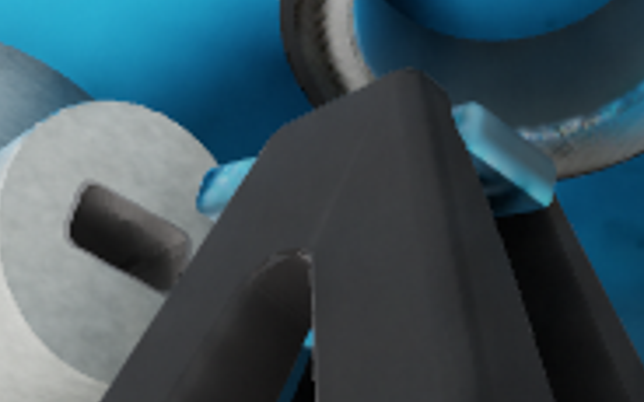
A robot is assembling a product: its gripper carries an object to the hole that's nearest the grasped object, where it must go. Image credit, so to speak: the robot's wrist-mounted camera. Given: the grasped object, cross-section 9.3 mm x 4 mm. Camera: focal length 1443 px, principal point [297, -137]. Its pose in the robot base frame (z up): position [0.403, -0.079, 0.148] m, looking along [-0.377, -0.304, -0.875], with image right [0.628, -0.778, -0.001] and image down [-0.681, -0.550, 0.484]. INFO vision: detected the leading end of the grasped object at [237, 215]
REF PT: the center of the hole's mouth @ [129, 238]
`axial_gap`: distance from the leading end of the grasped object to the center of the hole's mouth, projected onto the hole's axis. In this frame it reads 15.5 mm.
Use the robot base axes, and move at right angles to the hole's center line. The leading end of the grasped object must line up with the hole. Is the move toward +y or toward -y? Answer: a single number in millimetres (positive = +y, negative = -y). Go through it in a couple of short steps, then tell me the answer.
Move toward the bottom of the picture ≈ -2.5 mm, along [-0.23, -0.78, 0.58]
Move away from the viewer ≈ 0.4 mm, along [0.29, -0.62, -0.73]
y: -2.5 × -0.78 + 0.4 × -0.62 = 1.7 mm
Answer: 1.7
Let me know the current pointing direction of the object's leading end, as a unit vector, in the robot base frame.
[-0.88, 0.14, -0.45]
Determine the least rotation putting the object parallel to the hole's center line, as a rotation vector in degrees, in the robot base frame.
[-3, 5, 8]
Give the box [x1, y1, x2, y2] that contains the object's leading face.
[187, 165, 284, 264]
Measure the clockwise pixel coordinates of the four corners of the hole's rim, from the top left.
[86, 179], [190, 236], [172, 297], [64, 239]
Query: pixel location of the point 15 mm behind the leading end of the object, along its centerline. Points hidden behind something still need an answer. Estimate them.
[368, 187]
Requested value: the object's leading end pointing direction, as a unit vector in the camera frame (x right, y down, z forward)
[-0.66, 0.30, 0.68]
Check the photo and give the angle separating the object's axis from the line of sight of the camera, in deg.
40
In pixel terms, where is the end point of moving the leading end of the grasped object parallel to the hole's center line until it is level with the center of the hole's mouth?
[138, 265]
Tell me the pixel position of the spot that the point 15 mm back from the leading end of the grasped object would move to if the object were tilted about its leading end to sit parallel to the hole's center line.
[351, 156]
